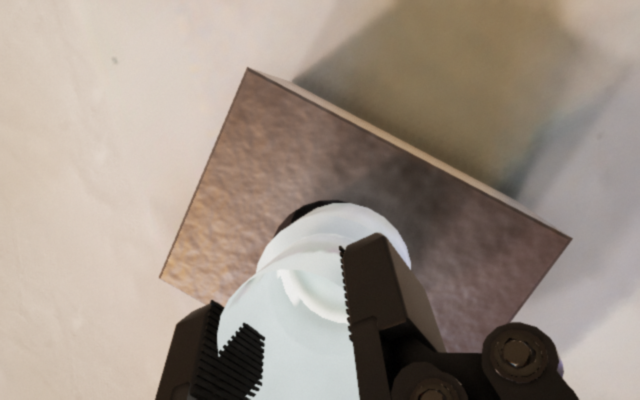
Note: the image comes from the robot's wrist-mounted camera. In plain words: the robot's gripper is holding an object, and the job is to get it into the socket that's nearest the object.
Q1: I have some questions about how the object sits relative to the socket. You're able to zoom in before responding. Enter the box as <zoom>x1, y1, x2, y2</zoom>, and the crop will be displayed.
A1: <zoom>160, 70, 490, 400</zoom>
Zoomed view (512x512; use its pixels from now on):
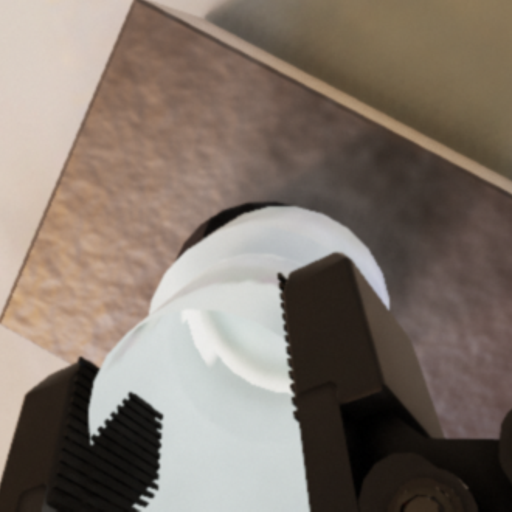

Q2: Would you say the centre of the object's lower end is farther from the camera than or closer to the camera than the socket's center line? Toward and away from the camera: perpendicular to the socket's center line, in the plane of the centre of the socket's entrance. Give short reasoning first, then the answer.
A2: Leading end at [285, 306], socket at [265, 303]
Gap along the axis ≈ 4.8 mm
Pushed straight in, it lands at [288, 297]
Its miss has a component of 13.7 px closer to the camera
Scale that way ≈ 4.89 px/mm
Offset = 13.7 / 4.89 = 2.8 mm
Final answer: closer

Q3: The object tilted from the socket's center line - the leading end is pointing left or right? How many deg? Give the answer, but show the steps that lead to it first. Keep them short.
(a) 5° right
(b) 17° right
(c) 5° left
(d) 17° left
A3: Leading end at [285, 306]
30 mm back along its center line: [243, 381]
If it were straight, that would be at [261, 391]
The difference has a component of 19.7 px left
At about 7.49 px/mm, that's 19.7 / 7.49 = 2.6 mm
Its back end leans asin(2.6 / 30) = 5° that way, so its leading end points right
Final answer: a

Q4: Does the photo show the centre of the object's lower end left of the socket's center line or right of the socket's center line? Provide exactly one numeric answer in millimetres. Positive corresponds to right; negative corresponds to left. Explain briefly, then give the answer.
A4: Leading end at [285, 306], socket at [265, 303]
Gap along the axis ≈ 4.8 mm
Pushed straight in, it lands at [288, 297]
Its miss has a component of 19.8 px right
Scale that way ≈ 5.27 px/mm
Offset = 19.8 / 5.27 = 3.8 mm
Final answer: +3.8
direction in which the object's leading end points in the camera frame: [0.25, -0.17, 0.95]
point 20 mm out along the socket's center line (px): [247, 350]
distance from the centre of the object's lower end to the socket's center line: 4.7 mm
